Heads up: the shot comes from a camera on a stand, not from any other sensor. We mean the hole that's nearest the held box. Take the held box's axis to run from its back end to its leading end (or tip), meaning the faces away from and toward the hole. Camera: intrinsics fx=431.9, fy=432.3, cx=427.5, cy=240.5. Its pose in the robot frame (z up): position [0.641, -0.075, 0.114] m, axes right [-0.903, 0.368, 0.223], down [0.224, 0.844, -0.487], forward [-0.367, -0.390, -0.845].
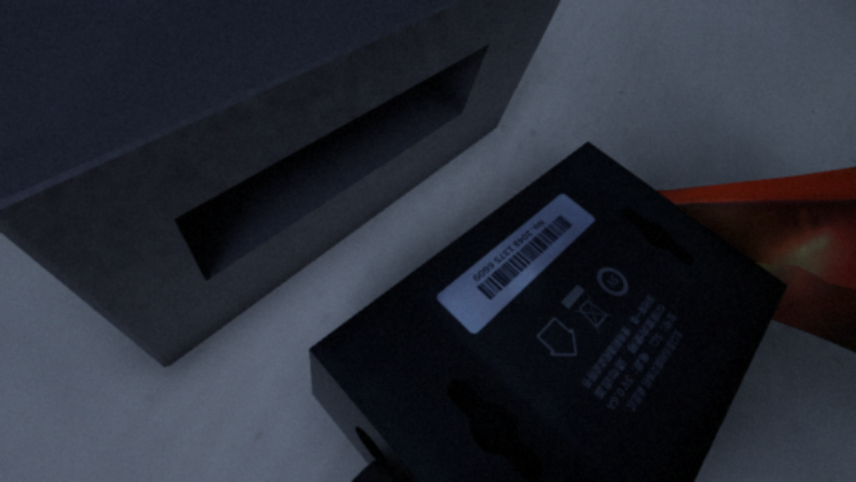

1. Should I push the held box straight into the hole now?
No. Tilt the held box's back end 6° to the far side, pivoting on its leading end. Turn it 3° counterclockwise, as seen from its back end. Shift the held box 0.7 mm toward the top of the picture and 3.0 mm to the near side. Then slide it straight in.
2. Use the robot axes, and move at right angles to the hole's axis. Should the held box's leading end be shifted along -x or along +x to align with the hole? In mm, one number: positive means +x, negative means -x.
1.0
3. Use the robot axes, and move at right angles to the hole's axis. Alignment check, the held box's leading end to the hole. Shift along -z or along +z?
+z
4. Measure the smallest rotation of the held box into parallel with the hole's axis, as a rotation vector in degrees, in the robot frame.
[-5, -2, 3]
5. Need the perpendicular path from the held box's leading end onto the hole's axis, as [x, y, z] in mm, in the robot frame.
[1.0, 0.5, 2.9]
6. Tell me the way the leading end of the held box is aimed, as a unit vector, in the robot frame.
[0.37, -0.93, -0.09]
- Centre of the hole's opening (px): [363, 149]
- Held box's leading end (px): [468, 251]
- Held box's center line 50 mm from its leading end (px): [665, 432]
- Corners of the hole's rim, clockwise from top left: [174, 219], [489, 44], [462, 113], [205, 281]
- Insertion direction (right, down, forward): [-0.71, -0.67, 0.20]
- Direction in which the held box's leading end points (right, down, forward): [-0.69, -0.65, 0.31]
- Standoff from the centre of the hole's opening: 32.8 mm
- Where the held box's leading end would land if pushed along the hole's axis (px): [365, 155]
